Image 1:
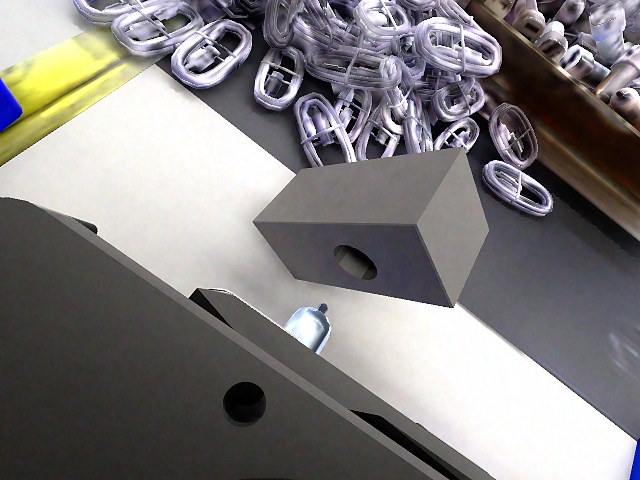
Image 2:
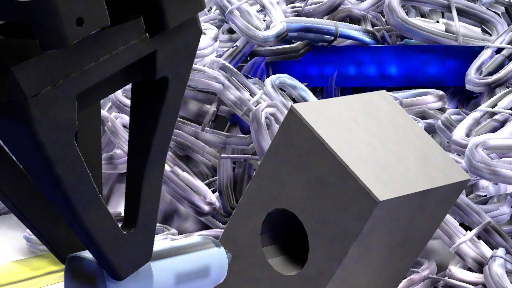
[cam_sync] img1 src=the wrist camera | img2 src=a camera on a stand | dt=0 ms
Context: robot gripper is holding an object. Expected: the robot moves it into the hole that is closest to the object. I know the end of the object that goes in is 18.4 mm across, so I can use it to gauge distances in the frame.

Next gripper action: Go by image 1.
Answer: It's lined up and straight, so guide it straight in.
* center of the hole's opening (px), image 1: [354, 262]
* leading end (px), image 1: [325, 304]
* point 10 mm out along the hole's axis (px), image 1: [344, 278]
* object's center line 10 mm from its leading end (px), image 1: [313, 322]
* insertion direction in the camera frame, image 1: [0.54, -0.69, 0.49]
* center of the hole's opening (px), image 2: [284, 241]
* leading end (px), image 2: [229, 256]
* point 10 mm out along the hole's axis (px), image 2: [264, 246]
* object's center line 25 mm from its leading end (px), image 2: [173, 270]
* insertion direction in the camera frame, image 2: [0.72, -0.13, 0.69]
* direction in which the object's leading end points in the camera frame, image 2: [0.71, -0.12, 0.70]
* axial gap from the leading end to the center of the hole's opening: 26 mm
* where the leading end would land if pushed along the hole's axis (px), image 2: [283, 241]
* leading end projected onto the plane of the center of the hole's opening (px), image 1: [353, 262]
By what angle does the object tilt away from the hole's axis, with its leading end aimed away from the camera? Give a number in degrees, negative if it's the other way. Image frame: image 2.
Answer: 1
